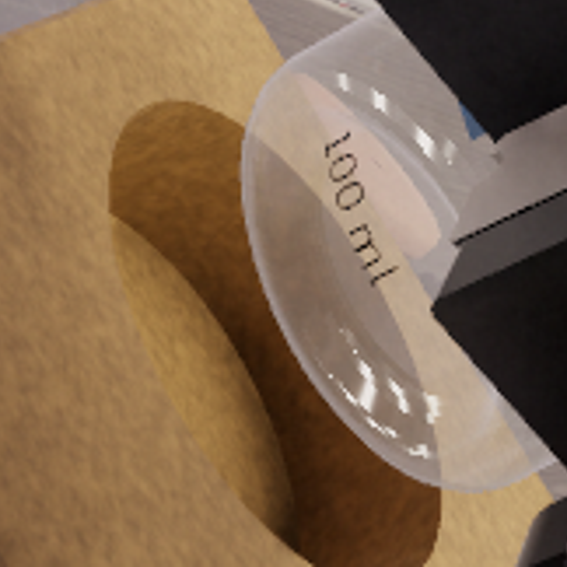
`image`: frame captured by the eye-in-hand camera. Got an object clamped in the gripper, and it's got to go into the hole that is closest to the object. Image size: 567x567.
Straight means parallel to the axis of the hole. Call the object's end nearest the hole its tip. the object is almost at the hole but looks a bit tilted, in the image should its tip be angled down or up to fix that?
its tip should be angled down.
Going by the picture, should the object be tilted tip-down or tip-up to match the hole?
tip-down
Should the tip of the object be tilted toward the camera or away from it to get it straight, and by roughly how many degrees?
Toward the camera, 7.6°
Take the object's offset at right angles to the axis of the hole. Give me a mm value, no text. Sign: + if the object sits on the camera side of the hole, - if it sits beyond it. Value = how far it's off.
2
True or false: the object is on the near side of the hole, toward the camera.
True
